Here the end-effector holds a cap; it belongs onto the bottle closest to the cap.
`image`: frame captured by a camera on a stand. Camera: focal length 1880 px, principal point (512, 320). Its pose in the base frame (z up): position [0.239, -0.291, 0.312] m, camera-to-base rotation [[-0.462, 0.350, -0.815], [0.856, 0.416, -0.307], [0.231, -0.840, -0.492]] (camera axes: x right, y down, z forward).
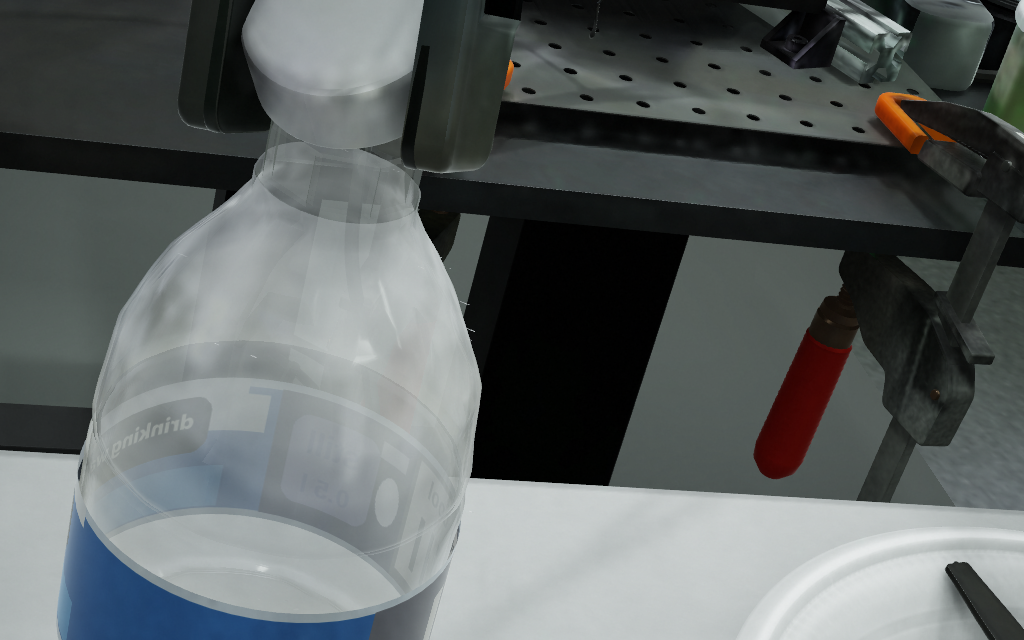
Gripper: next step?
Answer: Tilt the cap's back end 17 degrees to the right and 27 degrees further from the camera, pivoting on its lower end. Then slide it straight on.

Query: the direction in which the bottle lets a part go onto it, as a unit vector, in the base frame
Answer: [0.00, 0.00, -1.00]

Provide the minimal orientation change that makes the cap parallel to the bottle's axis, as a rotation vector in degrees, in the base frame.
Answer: [-3, -32, 0]

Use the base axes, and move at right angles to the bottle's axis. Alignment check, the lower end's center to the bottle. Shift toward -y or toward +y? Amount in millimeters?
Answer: 0.4 mm +y
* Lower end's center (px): (358, 72)
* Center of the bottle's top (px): (349, 128)
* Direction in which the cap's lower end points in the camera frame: [0.09, 0.55, 0.83]
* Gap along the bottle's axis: 8.9 mm
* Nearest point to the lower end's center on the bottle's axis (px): (361, 72)
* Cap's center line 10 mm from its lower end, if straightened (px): (372, 8)
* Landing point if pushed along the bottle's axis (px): (346, 127)
